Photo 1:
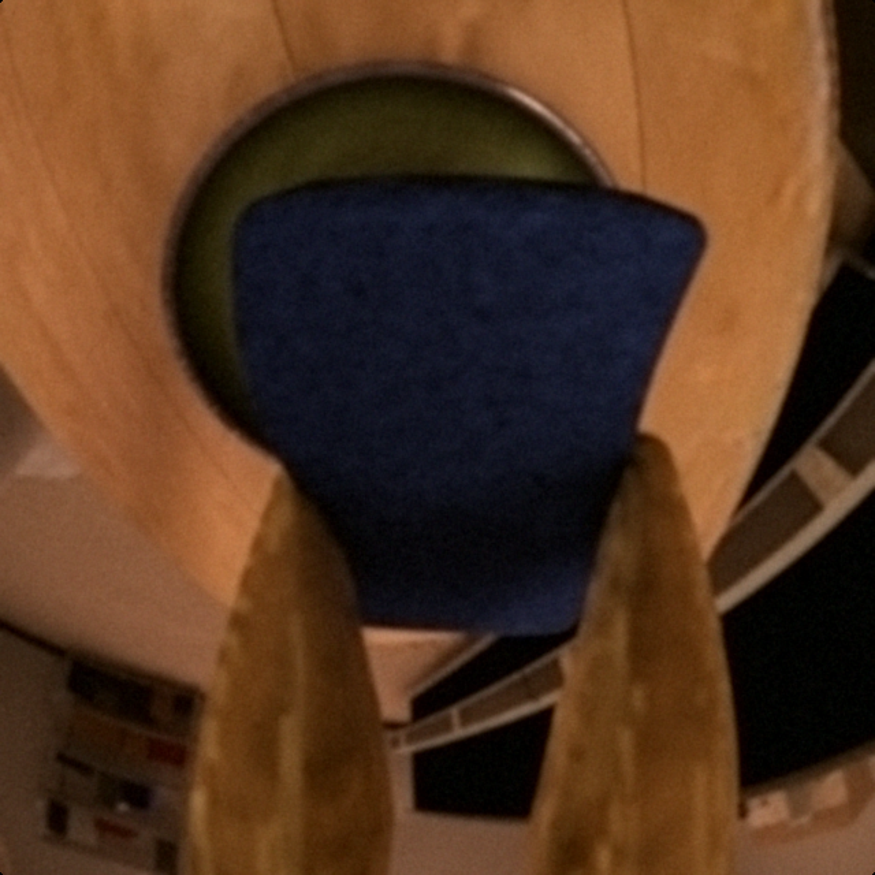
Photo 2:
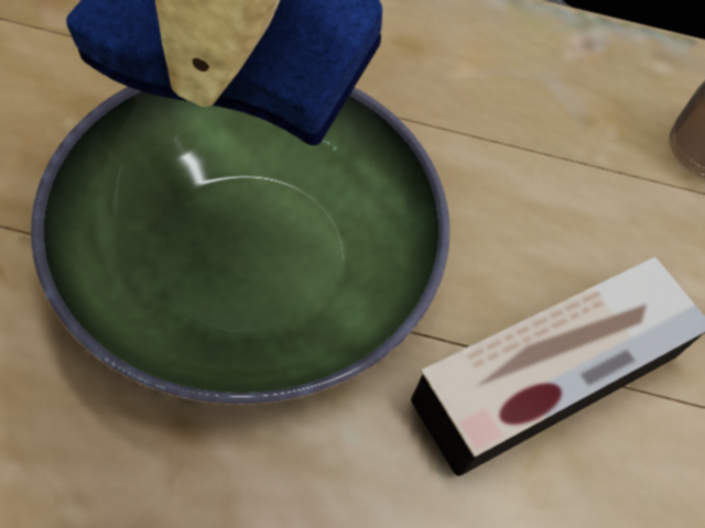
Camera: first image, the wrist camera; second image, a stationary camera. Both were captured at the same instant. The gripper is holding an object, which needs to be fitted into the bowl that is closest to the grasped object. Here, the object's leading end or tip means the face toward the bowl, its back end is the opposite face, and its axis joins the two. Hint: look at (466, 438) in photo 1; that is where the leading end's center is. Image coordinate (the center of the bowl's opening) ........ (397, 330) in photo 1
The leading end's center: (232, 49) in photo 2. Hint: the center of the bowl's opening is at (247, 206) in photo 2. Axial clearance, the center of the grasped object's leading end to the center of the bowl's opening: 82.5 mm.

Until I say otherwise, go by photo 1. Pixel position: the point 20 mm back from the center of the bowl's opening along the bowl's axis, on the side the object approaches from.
(396, 356)
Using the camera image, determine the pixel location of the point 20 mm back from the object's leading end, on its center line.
(467, 504)
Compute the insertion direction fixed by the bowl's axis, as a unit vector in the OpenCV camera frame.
[-0.05, -0.68, 0.73]
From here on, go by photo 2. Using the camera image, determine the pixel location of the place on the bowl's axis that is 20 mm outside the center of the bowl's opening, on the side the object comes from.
(246, 182)
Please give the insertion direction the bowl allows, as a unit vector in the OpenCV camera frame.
[-0.10, 0.51, 0.85]
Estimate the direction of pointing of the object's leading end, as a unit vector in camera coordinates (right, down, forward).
[-0.01, 0.47, 0.88]
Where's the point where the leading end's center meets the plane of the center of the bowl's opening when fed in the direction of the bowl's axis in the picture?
(237, 168)
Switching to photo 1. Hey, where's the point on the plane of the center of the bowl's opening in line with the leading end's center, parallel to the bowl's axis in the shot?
(444, 292)
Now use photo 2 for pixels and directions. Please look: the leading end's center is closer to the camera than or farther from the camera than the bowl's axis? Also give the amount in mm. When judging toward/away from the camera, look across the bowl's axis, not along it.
Farther, 24 mm
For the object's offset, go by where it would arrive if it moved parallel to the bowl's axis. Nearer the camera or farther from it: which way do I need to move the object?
Nearer the camera.
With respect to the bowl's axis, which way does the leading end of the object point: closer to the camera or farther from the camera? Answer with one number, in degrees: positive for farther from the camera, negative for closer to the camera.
3
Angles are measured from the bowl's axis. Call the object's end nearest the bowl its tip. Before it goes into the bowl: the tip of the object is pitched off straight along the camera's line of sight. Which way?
Away from the lens
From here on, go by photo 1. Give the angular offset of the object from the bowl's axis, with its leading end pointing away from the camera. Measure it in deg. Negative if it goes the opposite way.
4
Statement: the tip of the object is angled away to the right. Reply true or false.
true
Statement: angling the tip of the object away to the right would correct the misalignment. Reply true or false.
false
